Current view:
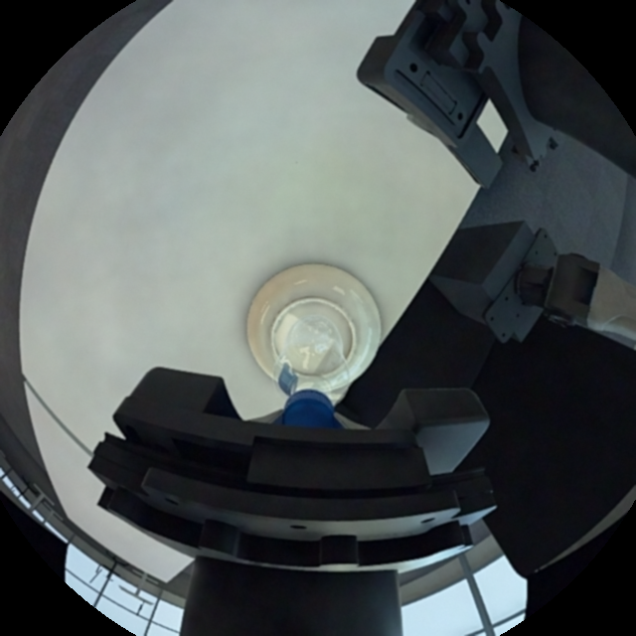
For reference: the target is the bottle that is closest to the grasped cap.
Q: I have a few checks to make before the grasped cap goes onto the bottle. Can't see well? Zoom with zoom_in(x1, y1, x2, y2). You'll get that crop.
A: zoom_in(260, 340, 360, 440)
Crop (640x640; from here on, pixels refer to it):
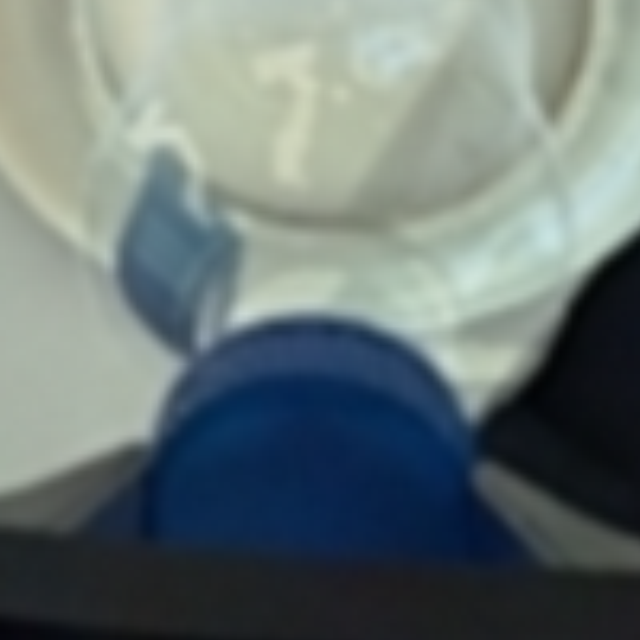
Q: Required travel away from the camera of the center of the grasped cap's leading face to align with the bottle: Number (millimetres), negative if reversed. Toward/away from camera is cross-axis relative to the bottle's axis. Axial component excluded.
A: 2
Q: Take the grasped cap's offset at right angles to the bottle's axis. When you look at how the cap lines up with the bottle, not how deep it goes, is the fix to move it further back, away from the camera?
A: Yes
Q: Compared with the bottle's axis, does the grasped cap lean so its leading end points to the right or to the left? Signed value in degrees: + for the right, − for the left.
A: 0.8
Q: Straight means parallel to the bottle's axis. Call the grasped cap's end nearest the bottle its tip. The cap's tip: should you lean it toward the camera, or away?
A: toward
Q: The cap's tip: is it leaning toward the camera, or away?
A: away
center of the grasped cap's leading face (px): (313, 455)
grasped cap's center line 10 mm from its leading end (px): (308, 501)
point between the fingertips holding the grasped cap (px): (300, 486)
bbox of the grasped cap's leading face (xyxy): [153, 310, 474, 588]
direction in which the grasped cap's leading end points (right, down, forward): [0.01, -0.10, 1.00]
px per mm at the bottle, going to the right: 9.5
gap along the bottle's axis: 11 mm
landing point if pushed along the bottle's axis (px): (317, 397)
